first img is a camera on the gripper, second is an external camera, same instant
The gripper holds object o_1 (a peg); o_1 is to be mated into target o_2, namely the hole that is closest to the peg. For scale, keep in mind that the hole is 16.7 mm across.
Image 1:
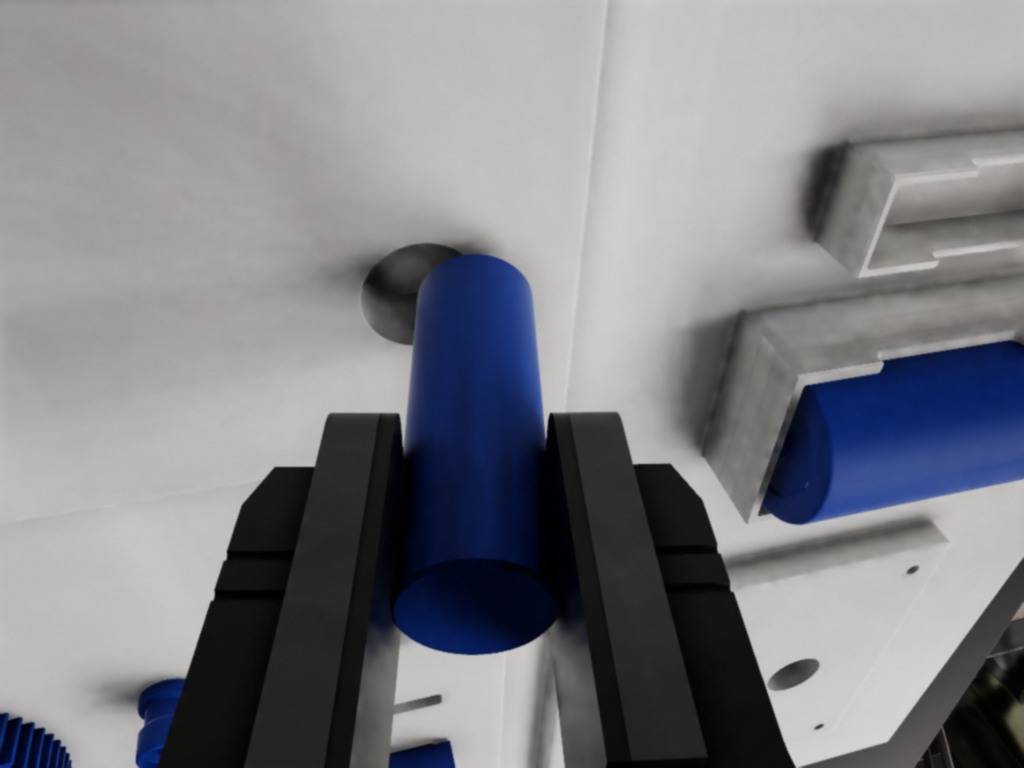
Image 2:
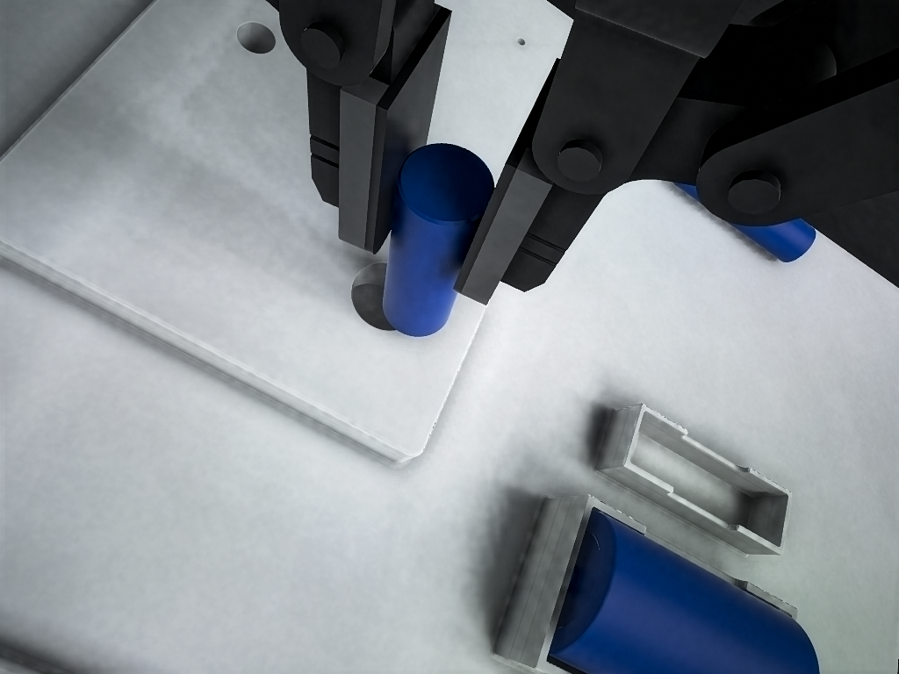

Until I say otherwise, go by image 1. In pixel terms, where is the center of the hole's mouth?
(421, 297)
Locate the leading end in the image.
(475, 301)
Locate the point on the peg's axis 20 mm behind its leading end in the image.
(475, 399)
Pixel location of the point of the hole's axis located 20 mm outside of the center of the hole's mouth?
(451, 387)
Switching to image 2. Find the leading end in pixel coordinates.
(416, 305)
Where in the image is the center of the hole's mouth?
(386, 296)
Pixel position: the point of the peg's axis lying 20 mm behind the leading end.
(426, 265)
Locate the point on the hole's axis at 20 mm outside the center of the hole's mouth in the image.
(413, 262)
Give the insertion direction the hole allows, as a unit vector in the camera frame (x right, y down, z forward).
[-0.36, 0.29, 0.89]
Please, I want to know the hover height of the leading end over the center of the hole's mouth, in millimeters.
3.0
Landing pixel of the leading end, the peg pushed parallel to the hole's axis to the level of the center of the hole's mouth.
(412, 309)
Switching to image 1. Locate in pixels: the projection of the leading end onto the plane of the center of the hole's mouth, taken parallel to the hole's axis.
(470, 289)
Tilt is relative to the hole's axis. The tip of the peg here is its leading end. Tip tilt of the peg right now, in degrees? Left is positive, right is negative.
-13°
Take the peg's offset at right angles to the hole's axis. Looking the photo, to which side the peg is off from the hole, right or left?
Right
